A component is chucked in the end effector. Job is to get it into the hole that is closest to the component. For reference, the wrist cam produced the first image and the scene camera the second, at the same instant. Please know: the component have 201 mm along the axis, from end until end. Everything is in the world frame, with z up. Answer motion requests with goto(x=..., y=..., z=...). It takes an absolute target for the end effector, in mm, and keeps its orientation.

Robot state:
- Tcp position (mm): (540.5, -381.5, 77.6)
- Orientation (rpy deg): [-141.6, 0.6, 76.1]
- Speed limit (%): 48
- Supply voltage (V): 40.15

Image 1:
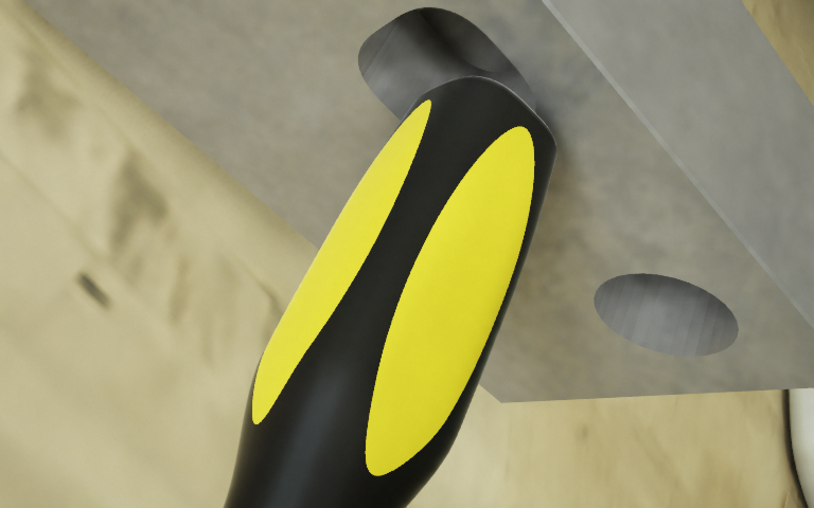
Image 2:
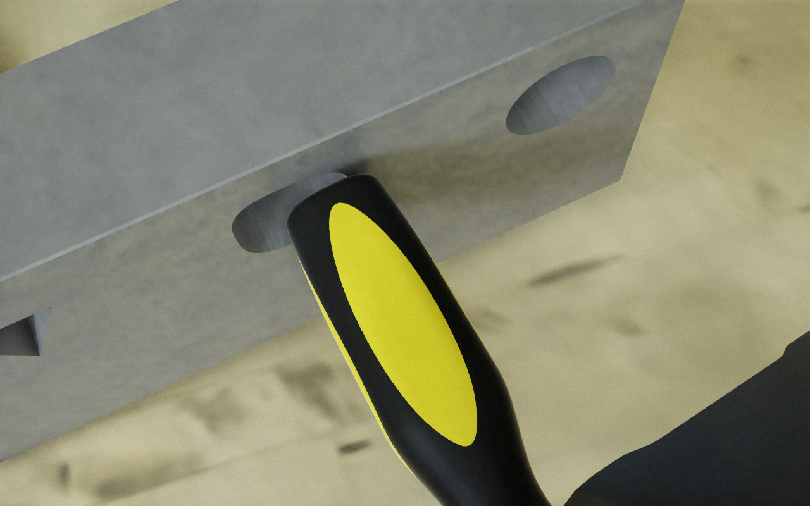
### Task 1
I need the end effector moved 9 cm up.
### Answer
goto(x=540.5, y=-381.5, z=167.6)
